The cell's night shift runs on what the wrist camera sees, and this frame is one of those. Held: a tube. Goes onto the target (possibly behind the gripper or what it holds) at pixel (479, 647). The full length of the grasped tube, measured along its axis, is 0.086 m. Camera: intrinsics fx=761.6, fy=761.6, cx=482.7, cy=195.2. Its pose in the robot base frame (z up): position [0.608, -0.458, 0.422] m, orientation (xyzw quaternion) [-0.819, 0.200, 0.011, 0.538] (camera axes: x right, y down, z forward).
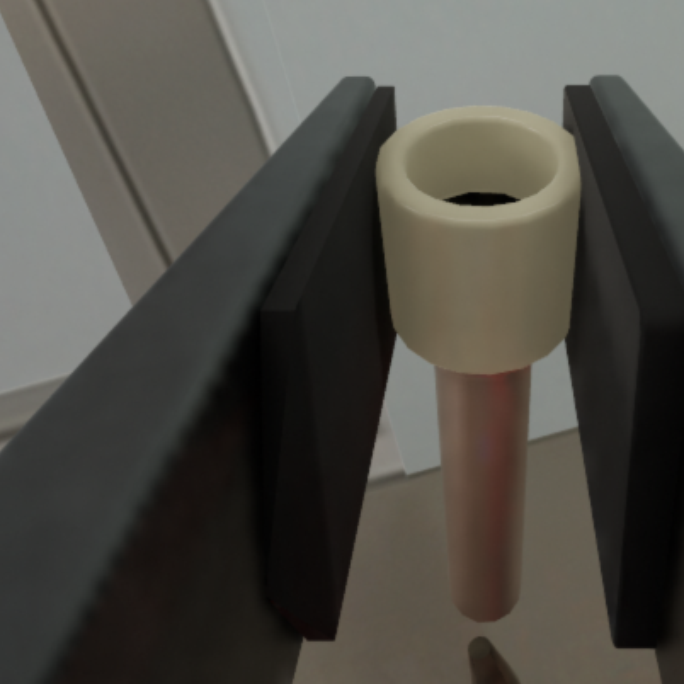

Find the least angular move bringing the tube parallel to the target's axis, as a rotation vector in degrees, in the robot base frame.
[-15, -9, 0]
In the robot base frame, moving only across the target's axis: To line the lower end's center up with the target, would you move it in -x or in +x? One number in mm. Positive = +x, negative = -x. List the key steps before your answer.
Move right ≈ -4.4 mm, along [1.00, -0.01, 0.00]
Move away from the camera ≈ -4.2 mm, along [0.01, 1.00, 0.00]
x: -4.4 × 1.0 + -4.2 × 0.01 = -4.4 mm
Answer: -4.4
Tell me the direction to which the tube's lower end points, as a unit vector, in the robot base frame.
[-0.15, 0.25, -0.96]
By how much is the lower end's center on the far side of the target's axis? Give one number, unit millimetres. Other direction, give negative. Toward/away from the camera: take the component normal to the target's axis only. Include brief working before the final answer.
Lower end at (485, 585), target at (479, 647)
Gap along the axis ≈ 7.8 mm
Pushed straight on, it lands at (495, 614)
Its miss has a component of 22.7 px away from the camera
Scale that way ≈ 5.36 px/mm
Offset = 22.7 / 5.36 = 4.2 mm
Answer: +4.2
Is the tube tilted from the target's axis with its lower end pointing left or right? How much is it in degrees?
9° left
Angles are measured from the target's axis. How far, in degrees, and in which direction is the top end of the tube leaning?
9° to the right
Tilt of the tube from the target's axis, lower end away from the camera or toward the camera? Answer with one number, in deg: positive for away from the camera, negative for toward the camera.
+15
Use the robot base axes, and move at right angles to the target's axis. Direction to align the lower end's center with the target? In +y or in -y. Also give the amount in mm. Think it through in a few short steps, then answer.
Move right ≈ -4.4 mm, along [1.00, -0.01, 0.00]
Move away from the camera ≈ -4.2 mm, along [0.01, 1.00, 0.00]
y: -4.4 × -0.01 + -4.2 × 1.0 = -4.2 mm
Answer: 4.2 mm -y
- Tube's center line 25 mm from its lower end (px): (484, 501)
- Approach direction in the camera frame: [0.23, 0.88, 0.42]
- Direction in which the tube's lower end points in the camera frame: [0.01, 0.80, 0.60]
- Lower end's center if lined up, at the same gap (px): (468, 617)
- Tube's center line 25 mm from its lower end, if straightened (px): (447, 478)
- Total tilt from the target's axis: 17°
